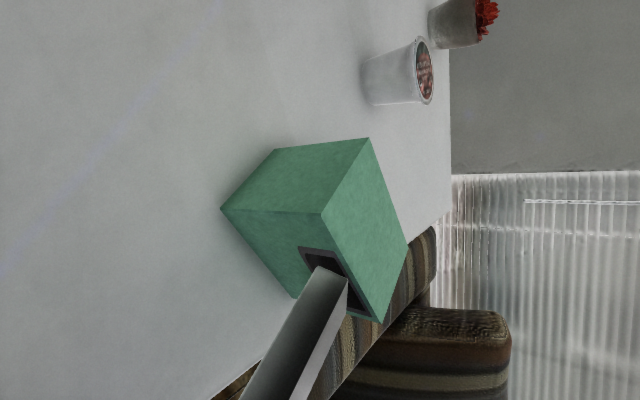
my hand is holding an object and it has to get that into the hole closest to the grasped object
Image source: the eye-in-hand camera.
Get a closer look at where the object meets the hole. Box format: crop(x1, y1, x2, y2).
crop(220, 150, 470, 400)
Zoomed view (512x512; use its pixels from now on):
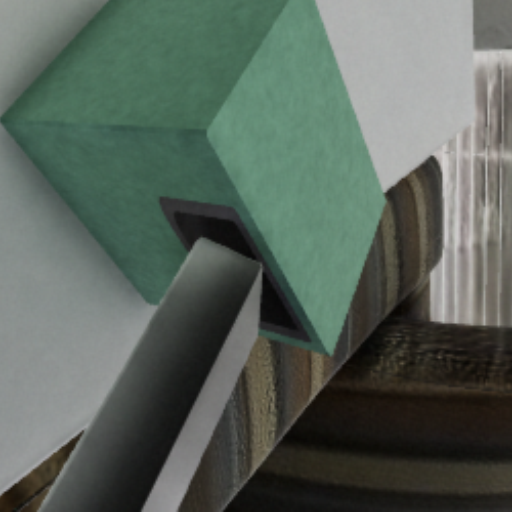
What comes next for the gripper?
Twist the object 24° counterclockwise, as seen from its tail end. Then guide it straight in.
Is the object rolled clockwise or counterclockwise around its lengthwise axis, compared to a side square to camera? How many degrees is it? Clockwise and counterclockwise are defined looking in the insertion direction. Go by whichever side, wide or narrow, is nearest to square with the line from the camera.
Counterclockwise, 11°
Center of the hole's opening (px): (235, 273)
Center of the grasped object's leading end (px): (229, 286)
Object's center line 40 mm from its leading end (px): (129, 475)
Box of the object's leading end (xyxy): [196, 234, 263, 332]
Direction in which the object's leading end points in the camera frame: [0.47, -0.69, 0.55]
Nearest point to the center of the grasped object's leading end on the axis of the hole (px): (229, 285)
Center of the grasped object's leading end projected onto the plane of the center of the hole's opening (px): (235, 273)
